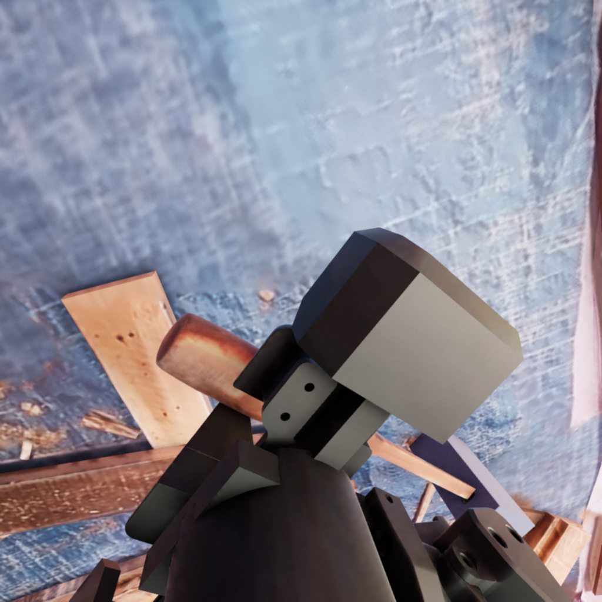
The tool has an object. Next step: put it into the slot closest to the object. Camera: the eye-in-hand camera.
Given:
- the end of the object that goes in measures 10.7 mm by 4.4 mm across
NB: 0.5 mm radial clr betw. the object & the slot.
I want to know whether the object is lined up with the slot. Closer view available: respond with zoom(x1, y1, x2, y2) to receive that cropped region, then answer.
zoom(420, 430, 520, 530)
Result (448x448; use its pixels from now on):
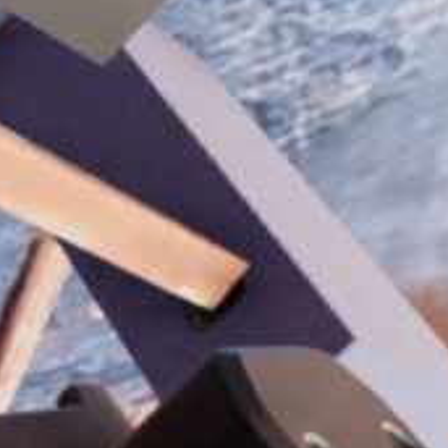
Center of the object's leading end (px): [229, 286]
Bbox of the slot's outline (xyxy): [185, 268, 242, 328]
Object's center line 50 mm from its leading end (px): [47, 187]
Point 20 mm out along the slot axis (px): [147, 261]
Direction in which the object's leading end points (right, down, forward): [0.77, 0.53, 0.37]
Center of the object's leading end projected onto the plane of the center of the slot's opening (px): [251, 298]
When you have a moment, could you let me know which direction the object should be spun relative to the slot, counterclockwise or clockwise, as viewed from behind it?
Clockwise
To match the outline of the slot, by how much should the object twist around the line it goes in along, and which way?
Clockwise, 6.2°.
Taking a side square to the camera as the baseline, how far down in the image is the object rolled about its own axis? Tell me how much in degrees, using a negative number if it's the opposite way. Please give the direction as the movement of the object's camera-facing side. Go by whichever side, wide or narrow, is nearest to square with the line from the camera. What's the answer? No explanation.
20.5
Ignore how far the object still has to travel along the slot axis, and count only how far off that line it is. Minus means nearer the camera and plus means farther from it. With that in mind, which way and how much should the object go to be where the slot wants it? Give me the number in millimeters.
+6.2 mm
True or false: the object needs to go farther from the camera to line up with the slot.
True
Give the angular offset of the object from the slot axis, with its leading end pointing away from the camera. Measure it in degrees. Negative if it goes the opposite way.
-0.6
